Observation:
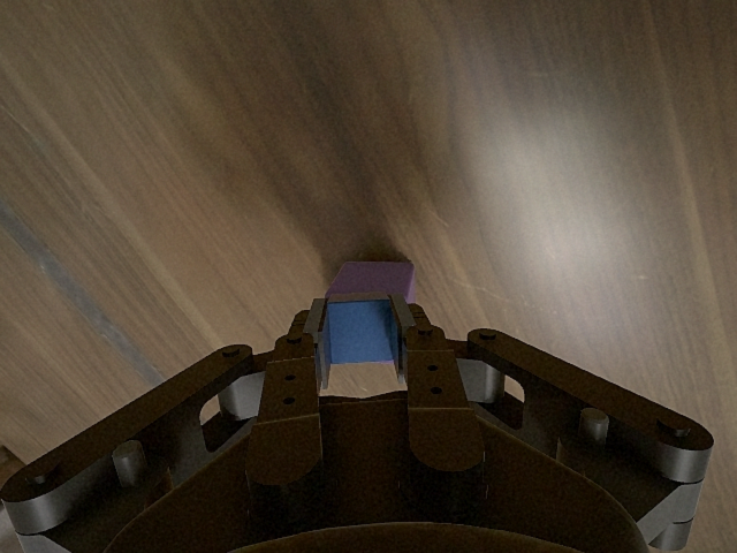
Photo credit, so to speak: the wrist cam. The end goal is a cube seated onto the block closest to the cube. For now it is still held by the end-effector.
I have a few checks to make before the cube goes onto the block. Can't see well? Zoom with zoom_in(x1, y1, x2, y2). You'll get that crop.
zoom_in(270, 200, 490, 420)
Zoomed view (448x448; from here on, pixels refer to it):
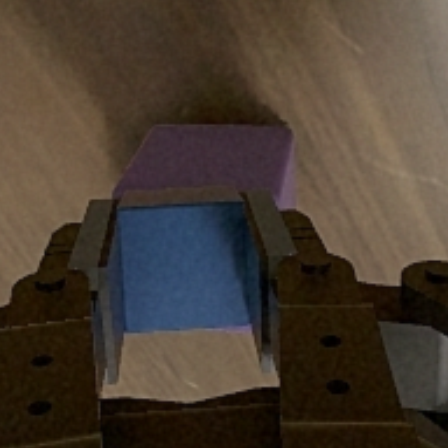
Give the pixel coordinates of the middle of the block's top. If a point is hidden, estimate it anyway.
(197, 266)
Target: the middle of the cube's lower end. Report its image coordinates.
(182, 241)
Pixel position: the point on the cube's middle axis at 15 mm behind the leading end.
(183, 256)
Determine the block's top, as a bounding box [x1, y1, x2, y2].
[109, 191, 281, 337]
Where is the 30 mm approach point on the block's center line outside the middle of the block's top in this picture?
(169, 347)
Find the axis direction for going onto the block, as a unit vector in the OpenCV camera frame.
[0.20, -0.44, 0.88]
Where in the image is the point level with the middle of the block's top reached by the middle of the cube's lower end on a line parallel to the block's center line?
(191, 219)
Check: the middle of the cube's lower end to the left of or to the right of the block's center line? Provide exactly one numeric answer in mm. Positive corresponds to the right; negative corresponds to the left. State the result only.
-5.4
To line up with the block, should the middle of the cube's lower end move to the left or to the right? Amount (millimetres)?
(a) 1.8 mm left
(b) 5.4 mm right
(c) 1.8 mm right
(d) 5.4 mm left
b
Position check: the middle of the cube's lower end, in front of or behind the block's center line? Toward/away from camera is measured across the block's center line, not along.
In front
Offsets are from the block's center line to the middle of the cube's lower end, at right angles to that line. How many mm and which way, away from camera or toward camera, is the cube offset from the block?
12.3 mm toward the camera.
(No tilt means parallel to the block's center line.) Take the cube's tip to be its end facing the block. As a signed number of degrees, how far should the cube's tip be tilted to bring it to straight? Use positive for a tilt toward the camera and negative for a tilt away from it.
+25°
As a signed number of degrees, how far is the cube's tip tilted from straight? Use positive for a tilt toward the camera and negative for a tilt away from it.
-25°
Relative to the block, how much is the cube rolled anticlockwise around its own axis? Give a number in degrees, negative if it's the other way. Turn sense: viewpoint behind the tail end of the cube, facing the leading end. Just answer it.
1
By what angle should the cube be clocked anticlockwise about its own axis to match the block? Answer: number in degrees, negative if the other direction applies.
-1
